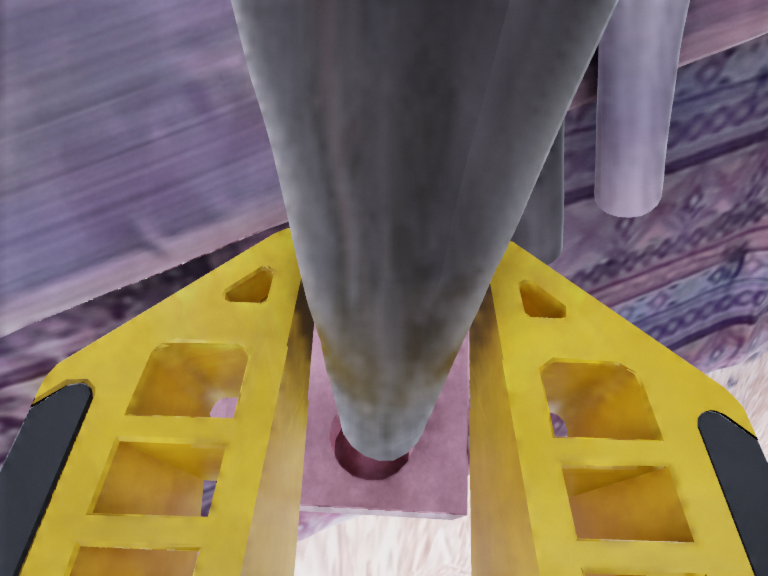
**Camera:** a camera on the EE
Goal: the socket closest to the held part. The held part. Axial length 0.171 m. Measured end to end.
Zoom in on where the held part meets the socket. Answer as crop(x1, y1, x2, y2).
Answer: crop(300, 320, 520, 540)
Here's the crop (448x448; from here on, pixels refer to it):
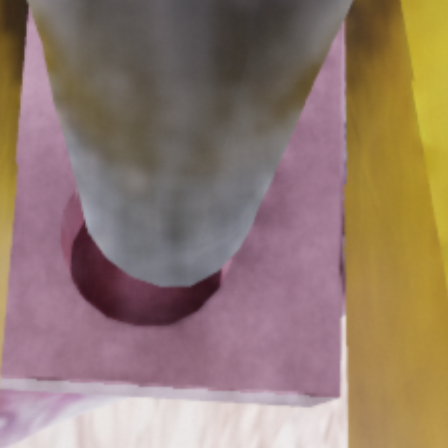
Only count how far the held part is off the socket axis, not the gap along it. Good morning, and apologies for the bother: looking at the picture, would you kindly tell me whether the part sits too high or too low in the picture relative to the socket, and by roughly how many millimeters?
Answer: Too high, by 2.7 mm
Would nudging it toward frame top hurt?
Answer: Yes
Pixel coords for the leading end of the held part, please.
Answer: (169, 198)
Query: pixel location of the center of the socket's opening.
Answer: (147, 236)
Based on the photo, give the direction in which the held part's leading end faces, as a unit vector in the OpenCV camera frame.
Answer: [-0.02, 0.35, 0.94]
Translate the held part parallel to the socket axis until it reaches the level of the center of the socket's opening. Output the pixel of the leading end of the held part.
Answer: (166, 216)
